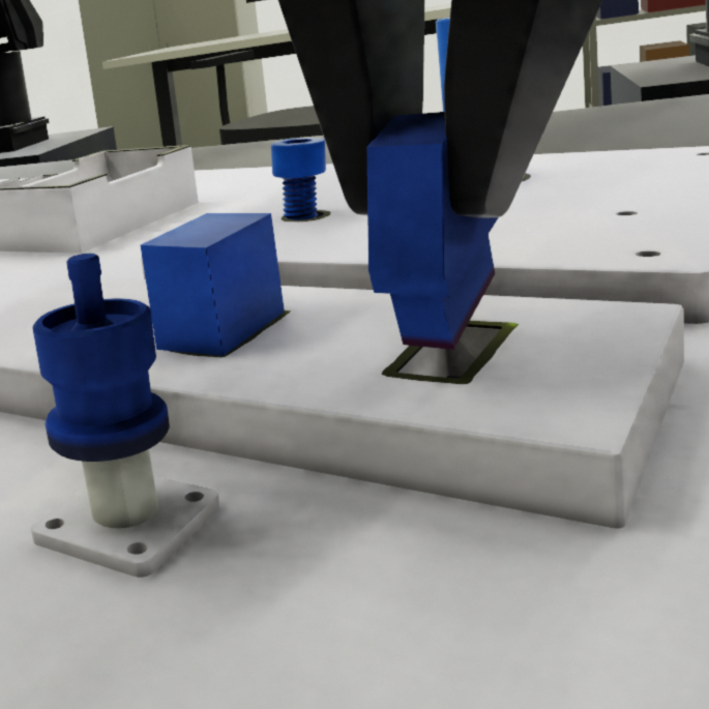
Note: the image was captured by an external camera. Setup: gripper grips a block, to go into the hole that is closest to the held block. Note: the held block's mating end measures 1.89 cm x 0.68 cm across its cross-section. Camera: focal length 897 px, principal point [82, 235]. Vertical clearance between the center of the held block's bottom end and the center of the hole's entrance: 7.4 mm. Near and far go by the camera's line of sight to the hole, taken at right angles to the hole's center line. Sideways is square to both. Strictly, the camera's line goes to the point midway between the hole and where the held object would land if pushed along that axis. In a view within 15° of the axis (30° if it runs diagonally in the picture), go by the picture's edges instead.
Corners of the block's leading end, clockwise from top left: [446, 271], [495, 273], [453, 350], [401, 346]
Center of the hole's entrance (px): [450, 348]
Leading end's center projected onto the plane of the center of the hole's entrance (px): [454, 360]
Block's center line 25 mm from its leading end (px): [417, 138]
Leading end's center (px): [449, 308]
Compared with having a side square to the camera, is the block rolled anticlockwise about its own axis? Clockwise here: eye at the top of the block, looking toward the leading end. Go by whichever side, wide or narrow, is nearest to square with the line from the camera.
No
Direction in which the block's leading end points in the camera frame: [0.32, 0.87, 0.38]
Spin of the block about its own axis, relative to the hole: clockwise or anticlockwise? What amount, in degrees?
Clockwise, 1°
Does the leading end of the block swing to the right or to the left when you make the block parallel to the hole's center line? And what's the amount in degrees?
Left, 5°
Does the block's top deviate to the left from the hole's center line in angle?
Yes
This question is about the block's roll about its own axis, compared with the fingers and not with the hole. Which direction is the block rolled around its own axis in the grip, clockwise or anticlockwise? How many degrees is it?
Clockwise, 1°
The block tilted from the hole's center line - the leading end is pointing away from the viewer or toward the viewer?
Away
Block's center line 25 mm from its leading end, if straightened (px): [434, 124]
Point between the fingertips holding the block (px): [437, 216]
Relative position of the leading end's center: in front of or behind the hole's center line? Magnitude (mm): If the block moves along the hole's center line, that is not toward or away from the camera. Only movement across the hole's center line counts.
In front, 4.5 mm
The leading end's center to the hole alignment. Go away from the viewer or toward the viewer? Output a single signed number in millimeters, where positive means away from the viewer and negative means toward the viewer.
+4.5
